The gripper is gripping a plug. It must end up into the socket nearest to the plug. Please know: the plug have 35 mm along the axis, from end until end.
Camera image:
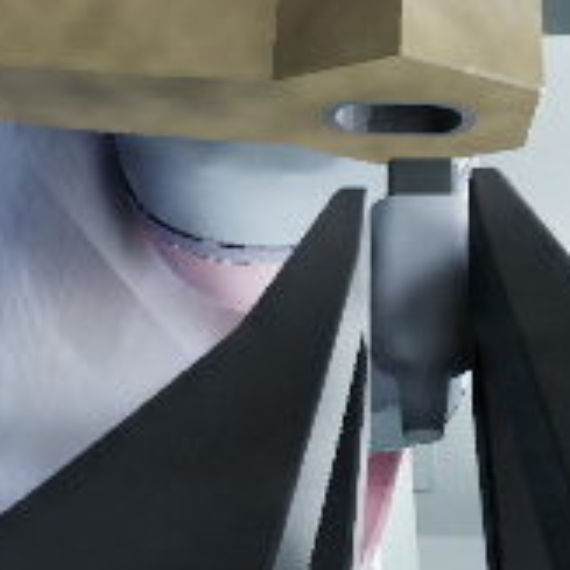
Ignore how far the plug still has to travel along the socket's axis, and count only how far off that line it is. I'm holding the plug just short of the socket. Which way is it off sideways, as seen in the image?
Right.
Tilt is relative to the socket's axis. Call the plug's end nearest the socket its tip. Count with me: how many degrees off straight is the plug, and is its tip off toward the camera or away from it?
18 degrees, away from the camera.
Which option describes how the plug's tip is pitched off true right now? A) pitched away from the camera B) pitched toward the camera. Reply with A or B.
A
